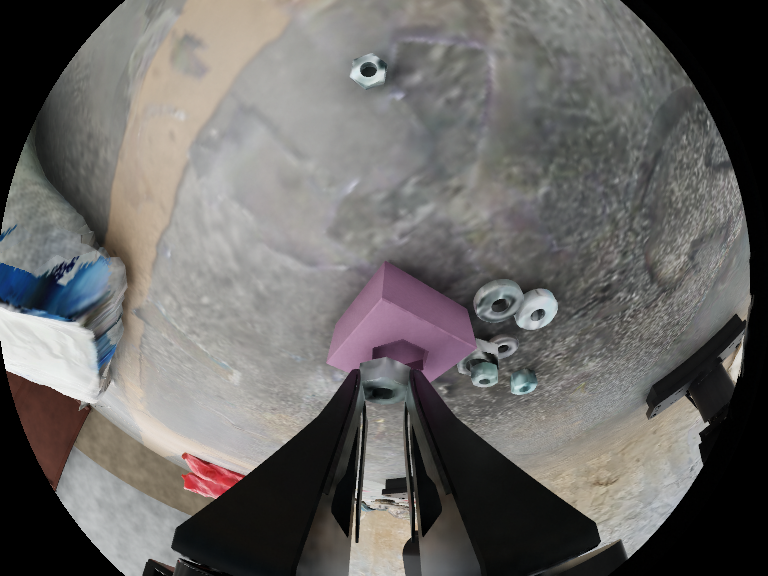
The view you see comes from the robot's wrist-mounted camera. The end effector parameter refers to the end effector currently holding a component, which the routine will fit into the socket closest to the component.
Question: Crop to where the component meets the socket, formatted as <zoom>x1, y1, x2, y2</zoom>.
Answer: <zoom>320, 260, 470, 410</zoom>
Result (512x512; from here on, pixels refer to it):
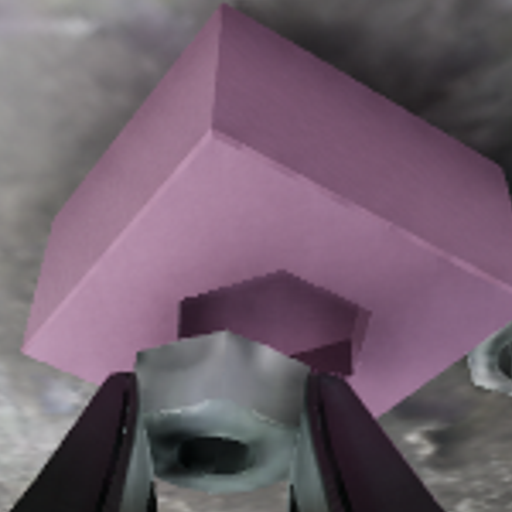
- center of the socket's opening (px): (270, 340)
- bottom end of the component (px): (220, 380)
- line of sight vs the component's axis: 56.6°
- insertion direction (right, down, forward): [0.05, -0.60, 0.80]
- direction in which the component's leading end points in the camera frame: [0.06, -0.62, 0.78]
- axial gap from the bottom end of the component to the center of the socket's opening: 5.8 mm
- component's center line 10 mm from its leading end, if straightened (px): (216, 455)
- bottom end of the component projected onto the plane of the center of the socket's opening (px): (223, 341)
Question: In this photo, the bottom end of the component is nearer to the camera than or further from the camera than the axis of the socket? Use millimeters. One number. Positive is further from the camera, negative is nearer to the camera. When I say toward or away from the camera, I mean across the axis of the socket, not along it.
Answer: 0.3
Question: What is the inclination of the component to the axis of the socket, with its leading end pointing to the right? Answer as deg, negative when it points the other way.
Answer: 0.8
